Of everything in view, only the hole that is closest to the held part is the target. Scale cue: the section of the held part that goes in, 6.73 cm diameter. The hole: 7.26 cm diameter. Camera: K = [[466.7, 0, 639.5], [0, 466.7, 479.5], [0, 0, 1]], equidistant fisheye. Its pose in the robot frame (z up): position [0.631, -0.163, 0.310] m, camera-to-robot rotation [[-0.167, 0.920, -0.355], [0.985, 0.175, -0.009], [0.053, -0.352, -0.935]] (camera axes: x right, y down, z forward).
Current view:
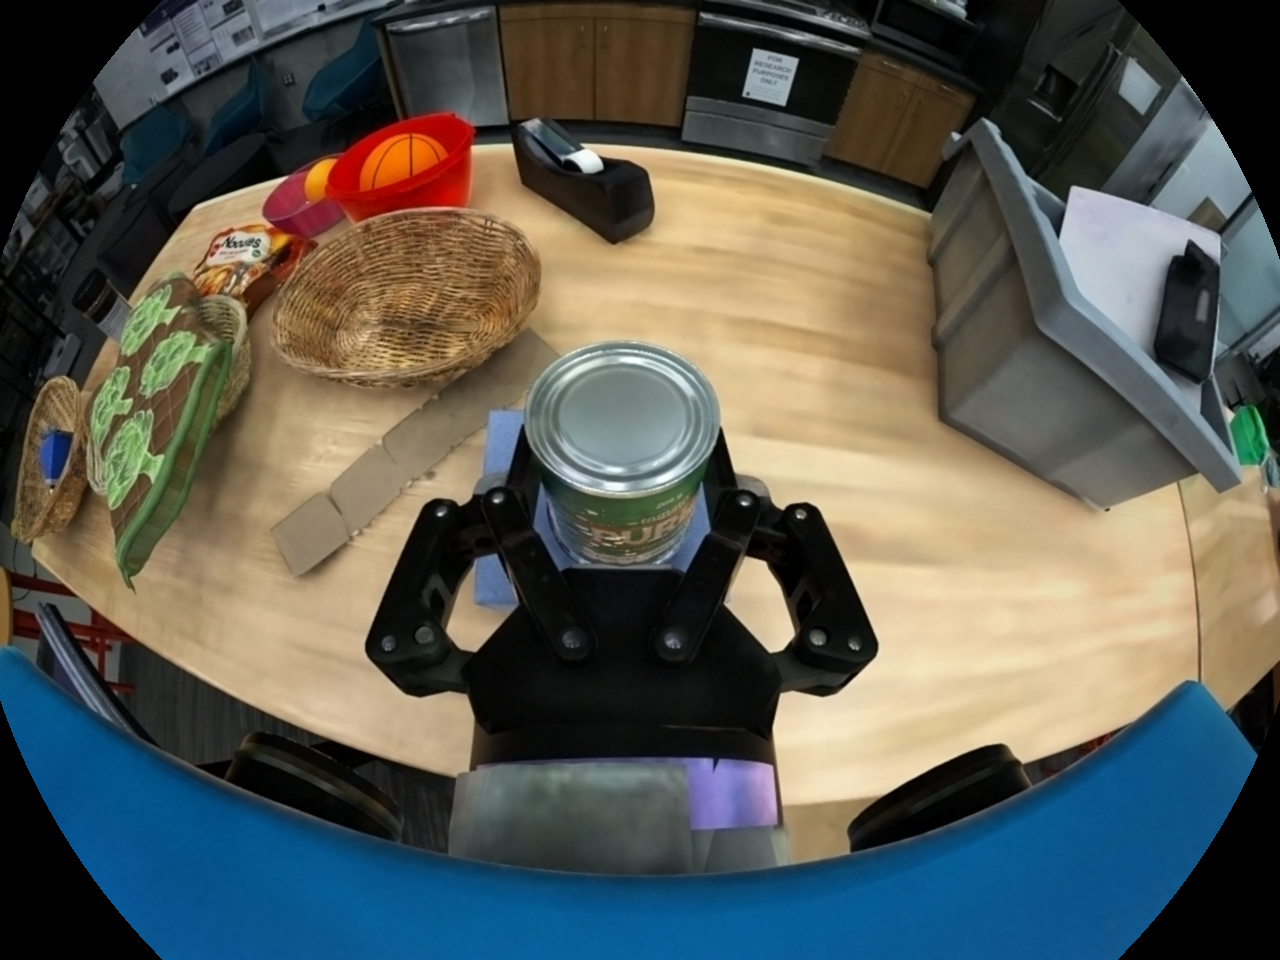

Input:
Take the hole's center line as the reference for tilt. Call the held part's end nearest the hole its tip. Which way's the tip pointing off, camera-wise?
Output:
Toward the camera.

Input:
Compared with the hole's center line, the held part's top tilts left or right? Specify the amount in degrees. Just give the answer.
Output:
left, 1°

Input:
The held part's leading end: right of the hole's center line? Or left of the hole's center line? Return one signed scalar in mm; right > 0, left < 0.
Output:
1

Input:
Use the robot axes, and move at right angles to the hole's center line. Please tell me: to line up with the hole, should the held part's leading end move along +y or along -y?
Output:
-y

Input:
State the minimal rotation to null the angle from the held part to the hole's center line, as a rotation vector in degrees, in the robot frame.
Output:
[-2, 10, 0]

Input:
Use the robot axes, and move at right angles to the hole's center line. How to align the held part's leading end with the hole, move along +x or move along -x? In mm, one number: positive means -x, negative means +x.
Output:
5

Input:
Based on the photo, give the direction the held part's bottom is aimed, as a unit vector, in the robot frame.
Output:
[0.17, 0.04, -0.99]

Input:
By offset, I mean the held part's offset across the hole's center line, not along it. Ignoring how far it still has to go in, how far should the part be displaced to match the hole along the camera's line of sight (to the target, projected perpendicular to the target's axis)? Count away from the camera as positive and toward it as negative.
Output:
+5 mm
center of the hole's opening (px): [619, 503]
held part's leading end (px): [621, 508]
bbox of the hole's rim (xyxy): [546, 436, 692, 576]
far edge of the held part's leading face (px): [624, 450]
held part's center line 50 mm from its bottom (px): [622, 449]
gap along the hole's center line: 7 mm
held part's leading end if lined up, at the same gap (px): [620, 499]
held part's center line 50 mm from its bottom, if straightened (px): [623, 469]
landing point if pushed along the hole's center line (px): [621, 512]
